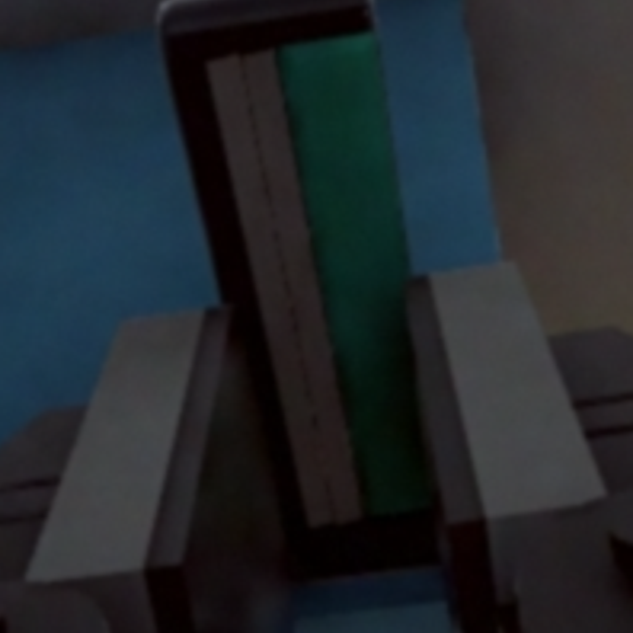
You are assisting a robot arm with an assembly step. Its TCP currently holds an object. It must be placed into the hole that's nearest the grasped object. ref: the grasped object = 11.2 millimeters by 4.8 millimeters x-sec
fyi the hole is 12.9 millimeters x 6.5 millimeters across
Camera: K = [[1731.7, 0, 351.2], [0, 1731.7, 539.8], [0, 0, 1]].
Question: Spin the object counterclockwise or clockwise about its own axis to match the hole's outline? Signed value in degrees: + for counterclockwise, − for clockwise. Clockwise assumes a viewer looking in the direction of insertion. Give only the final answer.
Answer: -1.0

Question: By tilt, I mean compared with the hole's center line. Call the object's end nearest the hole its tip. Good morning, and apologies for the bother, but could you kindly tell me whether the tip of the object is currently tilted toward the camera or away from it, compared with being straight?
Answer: Toward

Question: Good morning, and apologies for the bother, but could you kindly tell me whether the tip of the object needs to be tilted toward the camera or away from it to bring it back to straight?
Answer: Away

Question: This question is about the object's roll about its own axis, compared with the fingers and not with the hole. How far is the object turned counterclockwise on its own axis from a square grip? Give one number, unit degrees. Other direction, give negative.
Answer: -0.7
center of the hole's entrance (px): [362, 534]
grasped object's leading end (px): [361, 521]
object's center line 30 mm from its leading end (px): [288, 139]
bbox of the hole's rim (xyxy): [267, 488, 459, 581]
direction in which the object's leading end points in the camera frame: [0.14, 0.69, 0.71]
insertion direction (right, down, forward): [0.13, 0.59, 0.80]
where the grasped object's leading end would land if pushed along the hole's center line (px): [363, 530]
